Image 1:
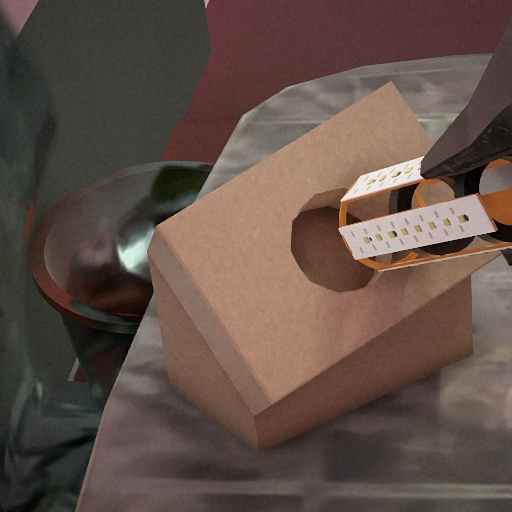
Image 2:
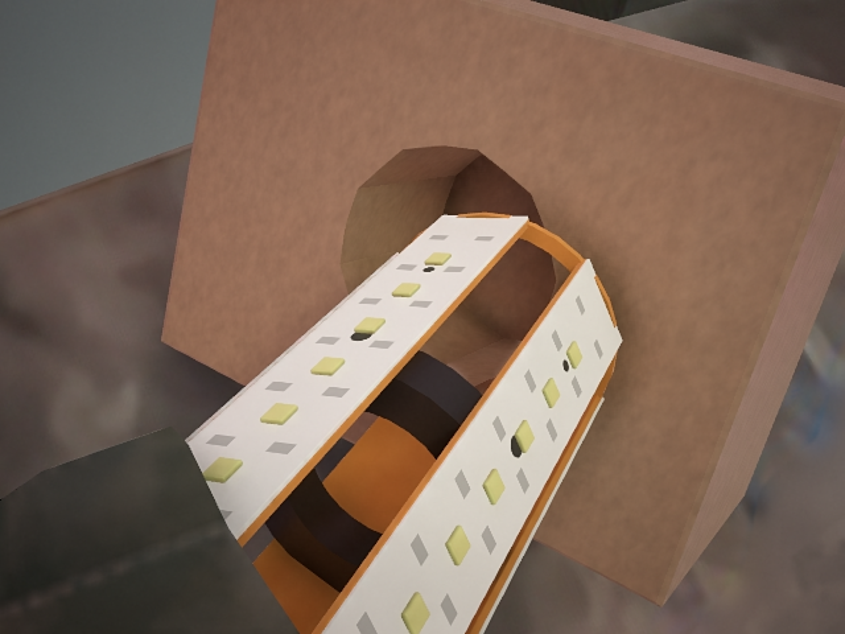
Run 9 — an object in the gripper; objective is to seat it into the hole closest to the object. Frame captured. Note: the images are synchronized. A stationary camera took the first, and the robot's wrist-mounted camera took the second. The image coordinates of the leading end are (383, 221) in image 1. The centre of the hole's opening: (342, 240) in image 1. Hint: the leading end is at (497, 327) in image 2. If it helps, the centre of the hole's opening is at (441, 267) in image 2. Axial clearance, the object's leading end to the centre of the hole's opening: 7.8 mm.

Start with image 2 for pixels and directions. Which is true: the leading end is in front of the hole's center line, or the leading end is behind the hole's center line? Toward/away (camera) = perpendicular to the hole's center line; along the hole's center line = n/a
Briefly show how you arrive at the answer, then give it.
Image 2: leading end at (497, 327), hole at (441, 267)
Image 1: leading end at (383, 221), hole at (342, 240)
Let g be the gap along the axis, d the offset away from image 2's camera, and s the offset downward in image 2
s ≈ 12.4 mm
In image 2 it looks -6.0 mm out along the axis: 0.52 g + 0.85 d - 0.06 s = -6.0
In image 1 it looks 16.7 mm out along the axis: 0.25 g - 0.87 d + 0.42 s = 16.7
Solving: g = 7.8 mm, d = -11.0 mm
Answer: In front

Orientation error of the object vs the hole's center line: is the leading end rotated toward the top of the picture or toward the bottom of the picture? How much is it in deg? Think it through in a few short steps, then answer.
Leading end at (497, 327)
50 mm back along its center line: (355, 508)
If it were straight, that would be at (307, 409)
The difference has a component of 110.8 px toward the bottom of the picture
At about 8.41 px/mm, that's 110.8 / 8.41 = 13.2 mm
Its back end leans asin(13.2 / 50) = 15° that way, so its leading end points toward the top of the picture
Answer: Up, 15 degrees

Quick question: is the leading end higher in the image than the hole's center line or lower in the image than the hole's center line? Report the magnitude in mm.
Lower, 12.4 mm

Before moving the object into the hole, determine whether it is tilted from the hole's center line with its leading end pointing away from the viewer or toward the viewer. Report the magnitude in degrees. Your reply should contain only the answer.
Away, 1 degree
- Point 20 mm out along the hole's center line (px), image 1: (351, 230)
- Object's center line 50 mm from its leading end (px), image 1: (444, 206)
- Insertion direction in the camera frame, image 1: [-0.13, 0.17, 0.98]
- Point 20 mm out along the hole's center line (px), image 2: (377, 286)
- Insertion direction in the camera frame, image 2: [0.51, -0.18, 0.84]
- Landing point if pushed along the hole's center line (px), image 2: (518, 318)
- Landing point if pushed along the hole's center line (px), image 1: (379, 225)

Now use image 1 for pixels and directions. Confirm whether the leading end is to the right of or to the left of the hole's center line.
Right

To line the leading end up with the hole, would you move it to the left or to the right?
Left

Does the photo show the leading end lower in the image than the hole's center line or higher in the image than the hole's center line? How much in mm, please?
Higher, 6.4 mm

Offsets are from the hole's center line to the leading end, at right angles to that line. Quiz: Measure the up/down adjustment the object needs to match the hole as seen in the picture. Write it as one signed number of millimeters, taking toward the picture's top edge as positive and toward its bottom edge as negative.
-6.4 mm
